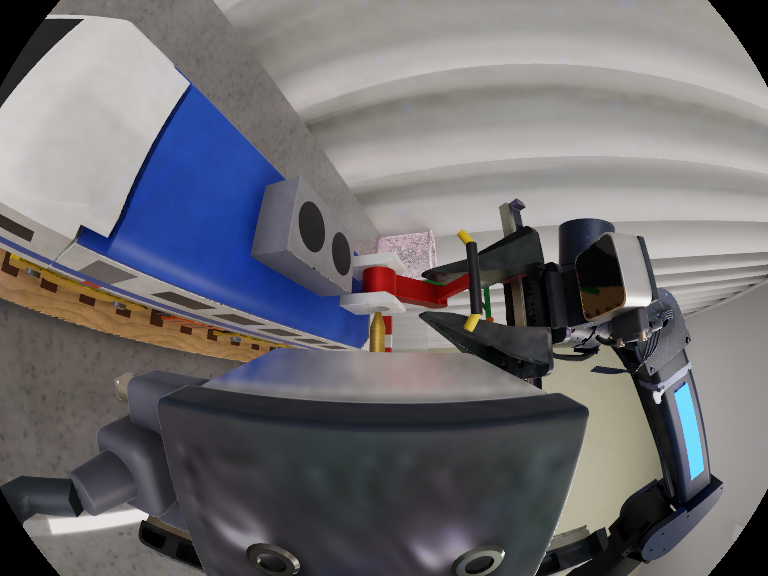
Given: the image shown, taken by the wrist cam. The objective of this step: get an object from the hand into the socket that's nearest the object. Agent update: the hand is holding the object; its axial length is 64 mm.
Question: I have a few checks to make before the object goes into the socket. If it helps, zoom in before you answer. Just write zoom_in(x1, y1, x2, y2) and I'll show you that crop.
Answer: zoom_in(320, 270, 420, 370)
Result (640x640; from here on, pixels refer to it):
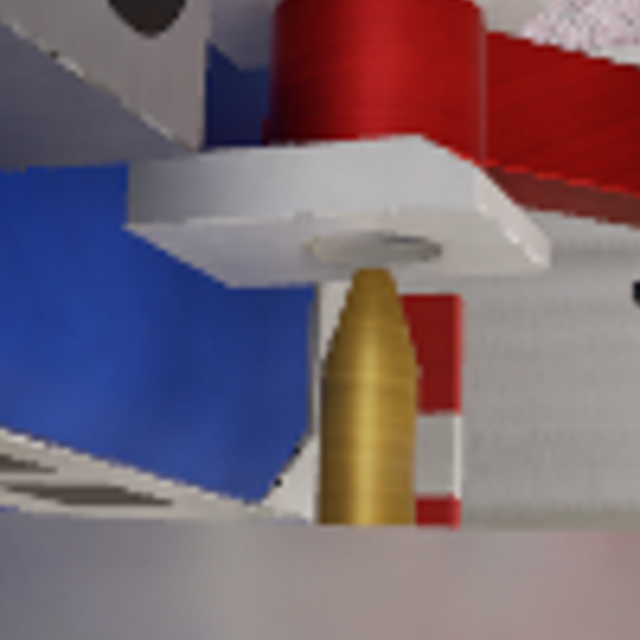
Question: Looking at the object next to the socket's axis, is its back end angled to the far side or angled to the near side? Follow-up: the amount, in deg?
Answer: Far side, 2 deg
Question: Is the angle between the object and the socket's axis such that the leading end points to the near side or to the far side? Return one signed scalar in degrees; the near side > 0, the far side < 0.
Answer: 2
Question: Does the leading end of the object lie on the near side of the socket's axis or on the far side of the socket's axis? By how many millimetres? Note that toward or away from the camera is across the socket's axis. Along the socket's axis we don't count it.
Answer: Hard to tell from this view: somewhere between 3.0 mm to the near side and 7.0 mm to the far side. A closer look or another angle would help.
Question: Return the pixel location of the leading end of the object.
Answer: (373, 272)
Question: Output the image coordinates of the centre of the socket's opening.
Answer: (374, 247)
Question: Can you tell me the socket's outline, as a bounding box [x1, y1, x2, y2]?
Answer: [312, 232, 437, 261]
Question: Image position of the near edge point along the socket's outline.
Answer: (375, 232)
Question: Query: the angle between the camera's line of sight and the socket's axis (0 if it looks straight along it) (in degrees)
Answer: 77 deg
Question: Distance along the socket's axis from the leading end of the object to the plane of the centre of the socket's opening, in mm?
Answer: 1.2 mm
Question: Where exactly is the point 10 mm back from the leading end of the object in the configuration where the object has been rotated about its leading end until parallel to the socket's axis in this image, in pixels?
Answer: (367, 391)
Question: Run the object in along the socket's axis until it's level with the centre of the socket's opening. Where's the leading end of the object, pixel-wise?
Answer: (373, 258)
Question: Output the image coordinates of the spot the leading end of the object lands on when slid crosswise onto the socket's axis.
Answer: (374, 262)
